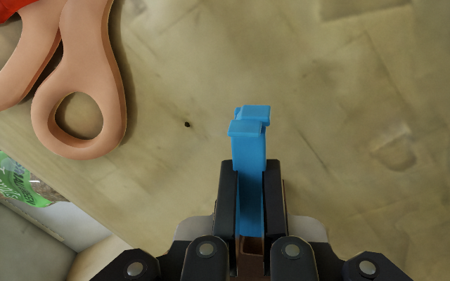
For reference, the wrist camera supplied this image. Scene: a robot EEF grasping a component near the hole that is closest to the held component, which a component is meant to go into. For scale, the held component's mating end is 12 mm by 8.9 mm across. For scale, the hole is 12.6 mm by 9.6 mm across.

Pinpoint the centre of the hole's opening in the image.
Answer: (257, 245)
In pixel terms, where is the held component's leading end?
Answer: (253, 229)
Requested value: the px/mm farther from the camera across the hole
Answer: 1.8
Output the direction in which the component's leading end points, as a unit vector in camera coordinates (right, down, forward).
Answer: [0.07, 0.81, 0.58]
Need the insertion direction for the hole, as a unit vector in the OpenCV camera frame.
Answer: [-0.11, 0.80, 0.59]
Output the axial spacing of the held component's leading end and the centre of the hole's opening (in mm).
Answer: 8.0
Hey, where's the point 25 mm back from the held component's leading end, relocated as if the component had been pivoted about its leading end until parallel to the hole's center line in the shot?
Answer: (263, 187)
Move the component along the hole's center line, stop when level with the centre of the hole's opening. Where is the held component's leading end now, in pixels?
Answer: (250, 241)
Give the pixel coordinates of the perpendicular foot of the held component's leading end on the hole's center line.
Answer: (260, 233)
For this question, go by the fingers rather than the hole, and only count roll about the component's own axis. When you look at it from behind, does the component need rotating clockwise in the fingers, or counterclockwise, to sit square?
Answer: counterclockwise
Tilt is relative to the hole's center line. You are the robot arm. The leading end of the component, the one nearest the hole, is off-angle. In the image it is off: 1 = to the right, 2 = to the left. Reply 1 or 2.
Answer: 1
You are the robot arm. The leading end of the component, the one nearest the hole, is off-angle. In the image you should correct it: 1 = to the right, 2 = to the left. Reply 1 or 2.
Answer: 2
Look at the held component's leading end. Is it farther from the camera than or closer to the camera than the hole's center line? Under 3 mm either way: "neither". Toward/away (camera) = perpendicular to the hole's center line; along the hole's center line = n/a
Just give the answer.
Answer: neither
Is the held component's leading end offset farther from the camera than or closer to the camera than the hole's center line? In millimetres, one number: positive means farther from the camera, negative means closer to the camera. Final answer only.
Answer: 1.1
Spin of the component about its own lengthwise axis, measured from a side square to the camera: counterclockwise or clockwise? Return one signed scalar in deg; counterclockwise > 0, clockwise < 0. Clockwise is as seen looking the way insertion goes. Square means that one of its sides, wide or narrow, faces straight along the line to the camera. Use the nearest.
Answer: -8
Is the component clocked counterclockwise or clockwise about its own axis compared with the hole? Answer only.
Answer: clockwise
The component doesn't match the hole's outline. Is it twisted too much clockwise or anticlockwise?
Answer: clockwise
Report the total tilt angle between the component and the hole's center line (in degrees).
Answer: 11
